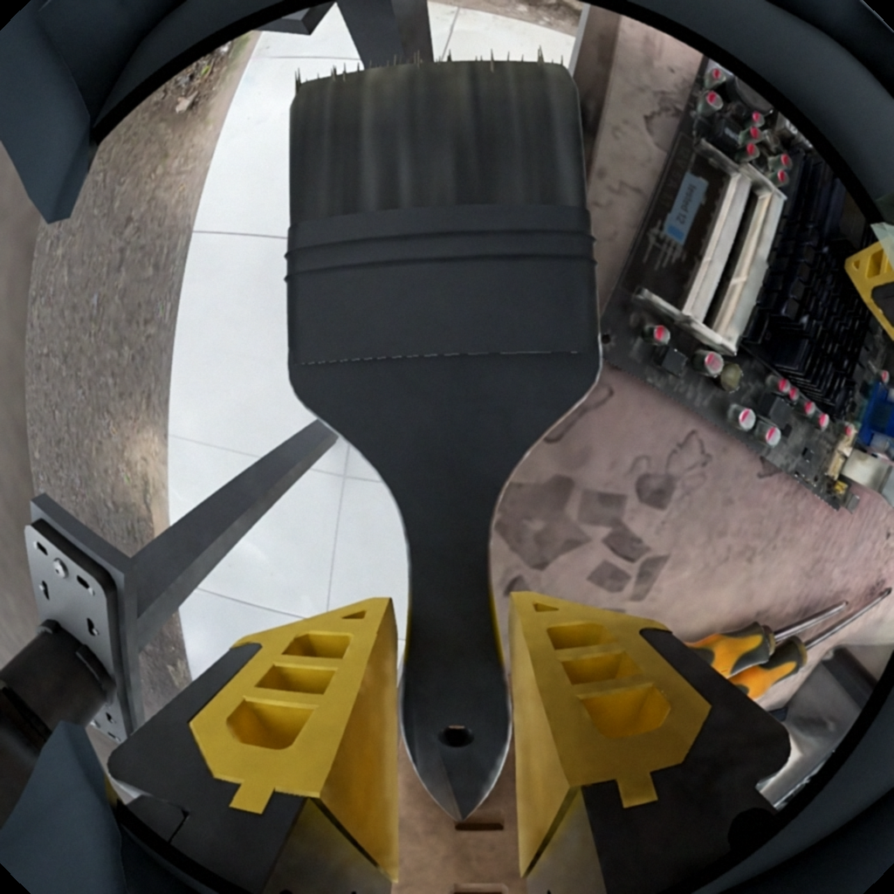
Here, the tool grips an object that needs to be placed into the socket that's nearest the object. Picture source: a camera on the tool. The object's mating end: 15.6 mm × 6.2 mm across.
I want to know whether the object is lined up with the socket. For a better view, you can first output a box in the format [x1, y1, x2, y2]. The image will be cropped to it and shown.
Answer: [380, 720, 530, 870]
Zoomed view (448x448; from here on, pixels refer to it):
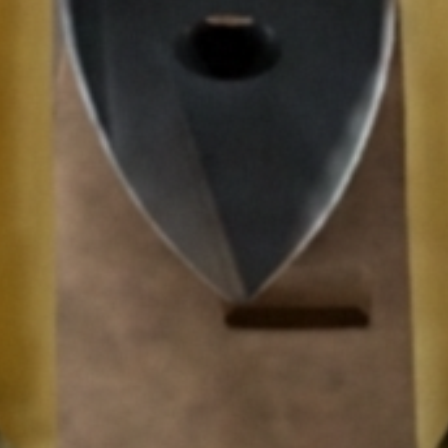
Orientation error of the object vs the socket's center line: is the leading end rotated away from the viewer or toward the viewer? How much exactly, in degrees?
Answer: 7° toward
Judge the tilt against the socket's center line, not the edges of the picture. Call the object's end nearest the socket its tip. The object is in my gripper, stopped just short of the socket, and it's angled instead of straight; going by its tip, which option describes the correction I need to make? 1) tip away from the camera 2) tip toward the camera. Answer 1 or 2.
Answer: 1
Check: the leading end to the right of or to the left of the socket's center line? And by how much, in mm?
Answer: 6.8 mm left
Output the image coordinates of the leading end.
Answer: (239, 288)
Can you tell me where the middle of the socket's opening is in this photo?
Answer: (298, 297)
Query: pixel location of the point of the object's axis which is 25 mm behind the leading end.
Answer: (235, 179)
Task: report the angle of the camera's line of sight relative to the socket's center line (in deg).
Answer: 23
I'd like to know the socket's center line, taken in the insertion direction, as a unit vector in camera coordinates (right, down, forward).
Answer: [0.04, 0.96, 0.28]
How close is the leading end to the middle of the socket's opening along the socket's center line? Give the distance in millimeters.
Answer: 5.1 mm
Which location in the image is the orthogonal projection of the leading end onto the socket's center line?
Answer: (298, 282)
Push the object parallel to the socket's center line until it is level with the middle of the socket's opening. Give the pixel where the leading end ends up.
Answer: (240, 303)
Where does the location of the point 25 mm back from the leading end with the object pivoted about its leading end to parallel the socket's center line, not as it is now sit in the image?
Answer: (235, 202)
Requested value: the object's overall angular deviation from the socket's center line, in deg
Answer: 7
